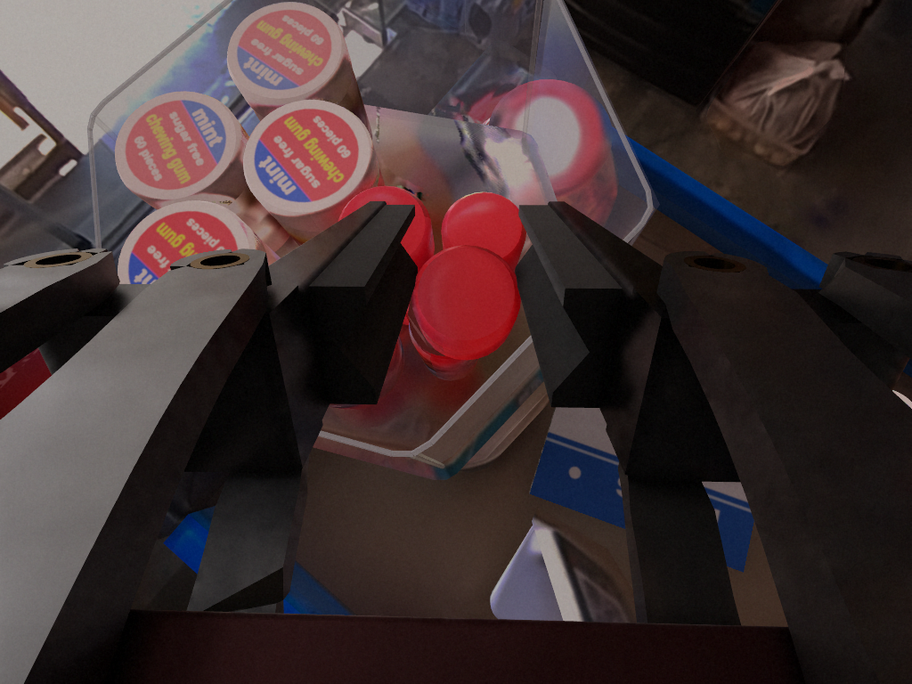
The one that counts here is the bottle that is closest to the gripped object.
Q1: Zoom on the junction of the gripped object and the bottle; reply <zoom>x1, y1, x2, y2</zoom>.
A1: <zoom>360, 270, 560, 470</zoom>
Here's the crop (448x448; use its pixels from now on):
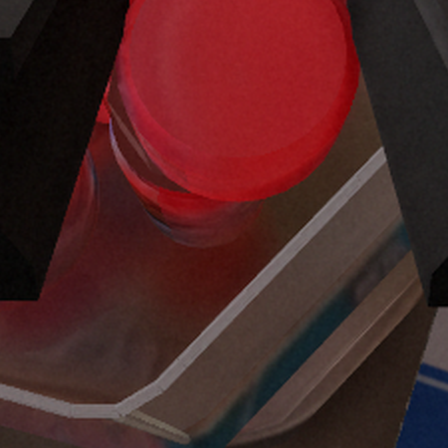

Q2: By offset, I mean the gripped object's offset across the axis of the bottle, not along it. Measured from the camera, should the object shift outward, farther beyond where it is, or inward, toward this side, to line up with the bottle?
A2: Outward

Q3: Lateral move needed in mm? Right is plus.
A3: -6.7 mm

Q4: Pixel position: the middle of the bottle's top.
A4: (187, 81)

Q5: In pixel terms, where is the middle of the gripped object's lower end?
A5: (237, 96)

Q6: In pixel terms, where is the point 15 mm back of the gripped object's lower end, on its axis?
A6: (237, 62)

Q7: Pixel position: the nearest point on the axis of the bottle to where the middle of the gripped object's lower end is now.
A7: (185, 64)

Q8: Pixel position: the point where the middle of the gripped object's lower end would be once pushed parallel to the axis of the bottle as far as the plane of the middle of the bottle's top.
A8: (236, 111)
